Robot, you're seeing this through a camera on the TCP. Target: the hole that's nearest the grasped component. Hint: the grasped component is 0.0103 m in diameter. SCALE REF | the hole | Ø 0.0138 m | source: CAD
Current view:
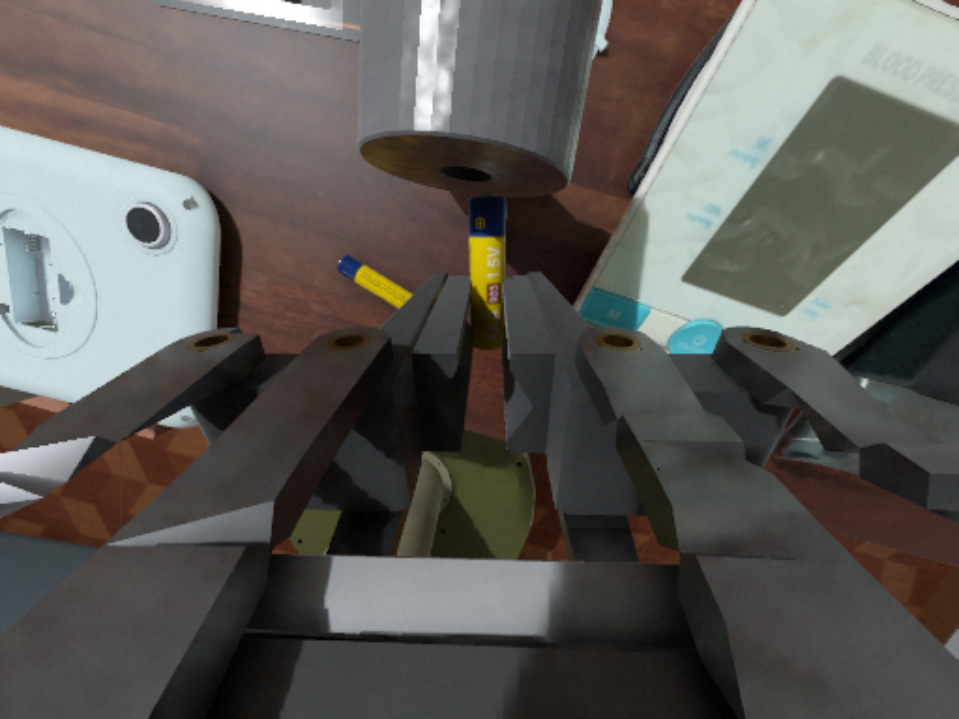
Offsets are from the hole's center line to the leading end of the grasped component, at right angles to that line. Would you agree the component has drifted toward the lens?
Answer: No
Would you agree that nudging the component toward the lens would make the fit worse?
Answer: No
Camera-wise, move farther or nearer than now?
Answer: Nearer
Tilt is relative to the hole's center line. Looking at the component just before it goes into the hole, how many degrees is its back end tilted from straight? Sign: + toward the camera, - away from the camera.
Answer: -6°
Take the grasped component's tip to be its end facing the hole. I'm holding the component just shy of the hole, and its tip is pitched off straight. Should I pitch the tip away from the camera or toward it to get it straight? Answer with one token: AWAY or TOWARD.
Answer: AWAY
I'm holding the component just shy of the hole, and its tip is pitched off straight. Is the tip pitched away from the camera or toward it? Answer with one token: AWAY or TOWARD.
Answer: TOWARD
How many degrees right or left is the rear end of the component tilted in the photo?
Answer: 8° right.
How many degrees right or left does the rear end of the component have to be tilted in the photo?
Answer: 8° left.
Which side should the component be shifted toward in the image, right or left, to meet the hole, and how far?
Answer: Left, 6.1 mm
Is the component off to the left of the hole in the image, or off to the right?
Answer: It's off to the right.
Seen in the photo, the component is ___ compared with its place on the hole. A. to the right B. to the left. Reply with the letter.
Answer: A
